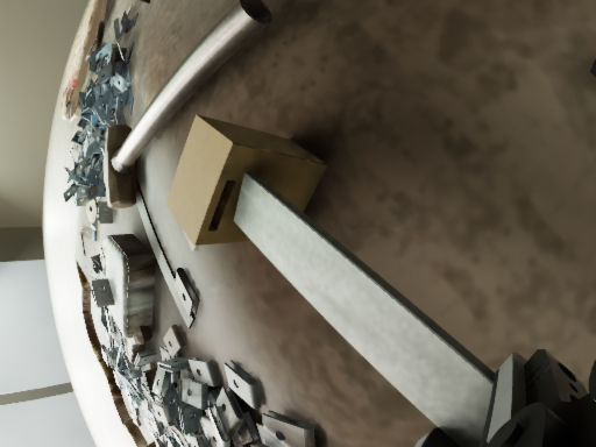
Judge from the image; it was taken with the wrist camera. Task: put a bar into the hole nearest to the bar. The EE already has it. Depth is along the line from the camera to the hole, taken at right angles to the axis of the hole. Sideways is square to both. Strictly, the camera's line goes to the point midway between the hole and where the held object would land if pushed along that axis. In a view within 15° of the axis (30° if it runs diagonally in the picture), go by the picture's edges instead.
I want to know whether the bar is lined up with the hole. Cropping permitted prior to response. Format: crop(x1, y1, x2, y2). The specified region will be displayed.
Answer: crop(160, 80, 420, 340)
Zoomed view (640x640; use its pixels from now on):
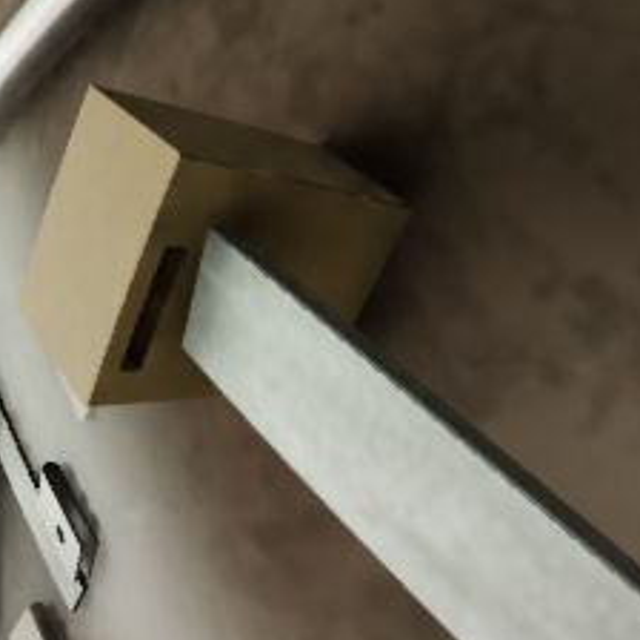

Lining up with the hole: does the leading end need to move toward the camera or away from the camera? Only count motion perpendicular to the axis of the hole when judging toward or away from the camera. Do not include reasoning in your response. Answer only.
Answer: toward

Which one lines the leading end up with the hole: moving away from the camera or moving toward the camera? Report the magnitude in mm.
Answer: toward, 3 mm

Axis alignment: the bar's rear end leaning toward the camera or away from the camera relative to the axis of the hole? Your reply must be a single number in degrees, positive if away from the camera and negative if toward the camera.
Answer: -5

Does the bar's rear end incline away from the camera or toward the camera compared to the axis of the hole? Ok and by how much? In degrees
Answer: toward, 5 degrees

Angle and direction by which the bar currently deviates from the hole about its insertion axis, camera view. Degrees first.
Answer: 10° counterclockwise

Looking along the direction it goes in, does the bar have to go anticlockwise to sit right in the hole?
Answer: No

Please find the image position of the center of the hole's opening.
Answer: [151, 311]

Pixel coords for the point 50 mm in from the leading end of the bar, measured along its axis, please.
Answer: [390, 465]

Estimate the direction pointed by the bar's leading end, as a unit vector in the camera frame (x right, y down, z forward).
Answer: [-0.61, -0.53, 0.58]

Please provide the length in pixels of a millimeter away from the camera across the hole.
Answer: 4.0

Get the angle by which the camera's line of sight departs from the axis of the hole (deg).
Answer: 47 degrees

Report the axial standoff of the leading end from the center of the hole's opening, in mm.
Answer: 1 mm

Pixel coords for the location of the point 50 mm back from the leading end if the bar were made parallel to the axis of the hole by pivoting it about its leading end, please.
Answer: [400, 474]

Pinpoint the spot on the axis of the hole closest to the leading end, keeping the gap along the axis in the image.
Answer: [155, 315]

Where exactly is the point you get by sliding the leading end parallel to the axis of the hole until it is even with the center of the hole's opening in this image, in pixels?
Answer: [199, 282]
